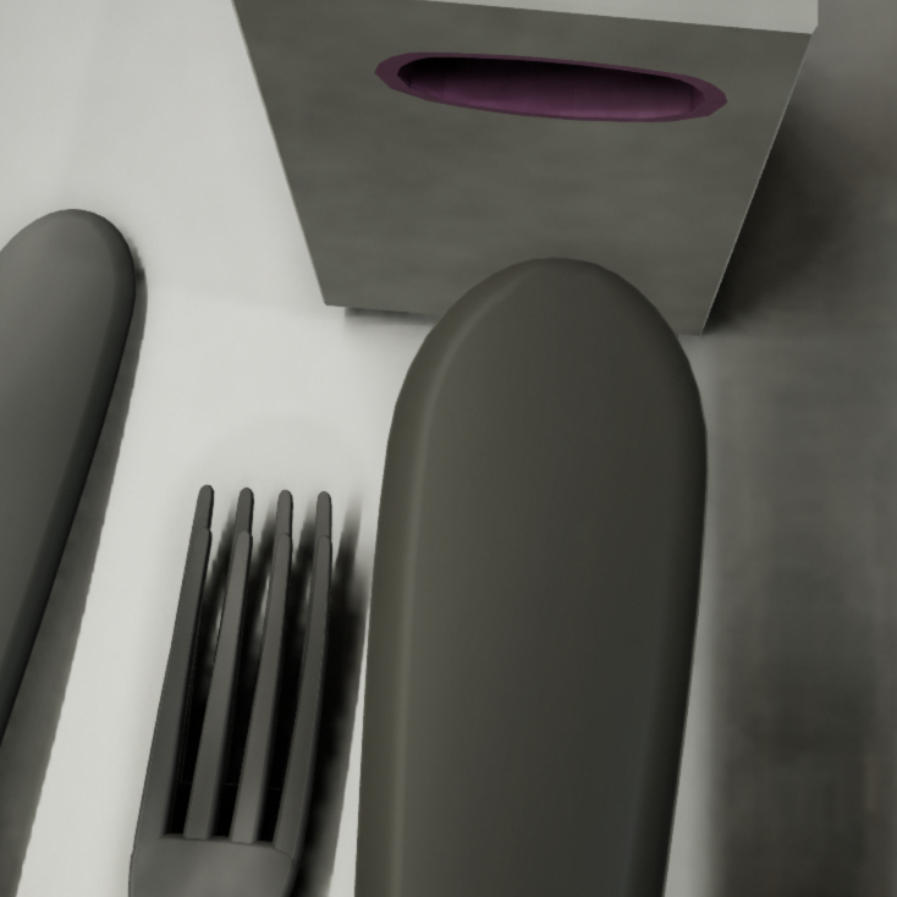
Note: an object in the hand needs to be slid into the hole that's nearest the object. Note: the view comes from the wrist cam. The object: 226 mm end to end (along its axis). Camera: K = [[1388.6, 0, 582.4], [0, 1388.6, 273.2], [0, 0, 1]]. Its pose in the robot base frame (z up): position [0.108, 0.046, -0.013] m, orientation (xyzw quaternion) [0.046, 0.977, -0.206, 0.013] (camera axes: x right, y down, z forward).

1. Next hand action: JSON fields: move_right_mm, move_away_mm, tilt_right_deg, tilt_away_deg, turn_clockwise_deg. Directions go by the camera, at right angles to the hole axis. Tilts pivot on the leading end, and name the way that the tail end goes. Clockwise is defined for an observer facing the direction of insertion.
{"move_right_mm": -2.1, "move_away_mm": 2.6, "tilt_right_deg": 1, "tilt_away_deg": 0, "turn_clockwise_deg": 0}

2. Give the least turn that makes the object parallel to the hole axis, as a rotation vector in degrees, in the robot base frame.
[0, 0, 1]

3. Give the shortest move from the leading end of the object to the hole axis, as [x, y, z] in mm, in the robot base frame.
[2.3, -0.3, -2.4]

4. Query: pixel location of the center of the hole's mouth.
(551, 89)

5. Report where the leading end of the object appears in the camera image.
(567, 259)

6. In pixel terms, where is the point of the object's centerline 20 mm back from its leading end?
(536, 562)

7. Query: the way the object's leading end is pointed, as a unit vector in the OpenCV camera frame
[0.09, -0.92, 0.39]

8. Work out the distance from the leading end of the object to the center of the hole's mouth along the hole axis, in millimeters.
14

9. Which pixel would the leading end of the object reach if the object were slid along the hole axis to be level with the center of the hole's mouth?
(581, 73)

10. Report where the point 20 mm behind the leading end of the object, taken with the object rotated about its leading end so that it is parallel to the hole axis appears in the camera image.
(544, 562)

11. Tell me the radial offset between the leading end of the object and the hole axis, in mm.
3
